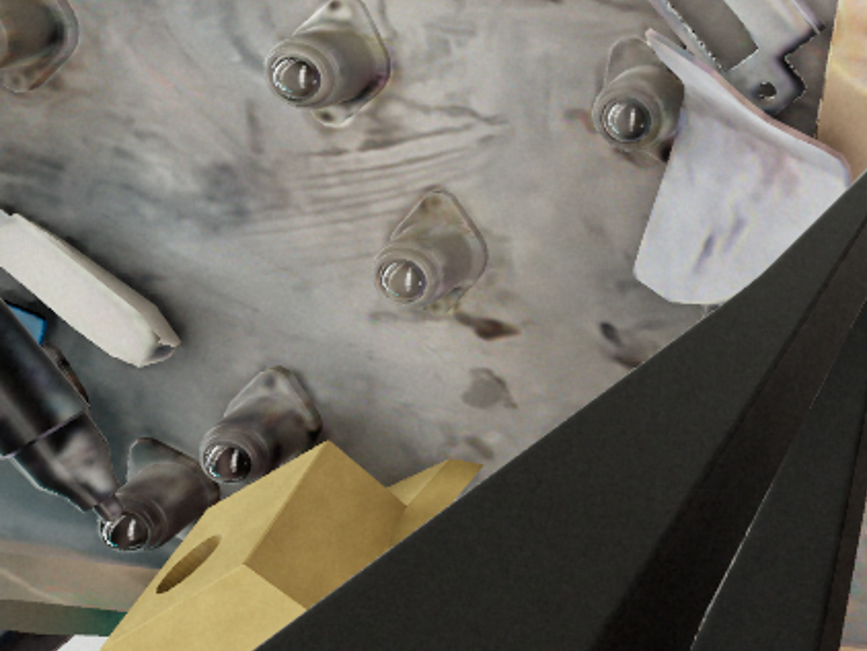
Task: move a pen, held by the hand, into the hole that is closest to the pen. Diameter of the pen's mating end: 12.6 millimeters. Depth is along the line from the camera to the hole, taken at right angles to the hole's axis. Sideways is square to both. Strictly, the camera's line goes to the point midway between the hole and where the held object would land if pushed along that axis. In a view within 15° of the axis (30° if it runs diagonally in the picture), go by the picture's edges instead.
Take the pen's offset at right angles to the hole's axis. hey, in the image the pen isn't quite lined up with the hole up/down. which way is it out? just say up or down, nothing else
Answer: down

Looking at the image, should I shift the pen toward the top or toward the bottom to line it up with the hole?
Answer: Shift it toward the top of the image.

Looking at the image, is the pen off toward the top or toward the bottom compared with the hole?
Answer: It's off toward the bottom of the image.

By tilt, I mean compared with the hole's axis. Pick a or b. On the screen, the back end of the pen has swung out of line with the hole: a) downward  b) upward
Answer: b

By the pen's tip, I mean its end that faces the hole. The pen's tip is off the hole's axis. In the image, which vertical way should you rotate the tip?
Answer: Up

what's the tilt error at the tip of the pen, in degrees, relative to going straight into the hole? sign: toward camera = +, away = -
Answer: +13°

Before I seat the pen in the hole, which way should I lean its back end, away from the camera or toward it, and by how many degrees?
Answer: Toward the camera, by 13 degrees.

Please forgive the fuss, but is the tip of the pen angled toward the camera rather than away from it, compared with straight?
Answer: Yes
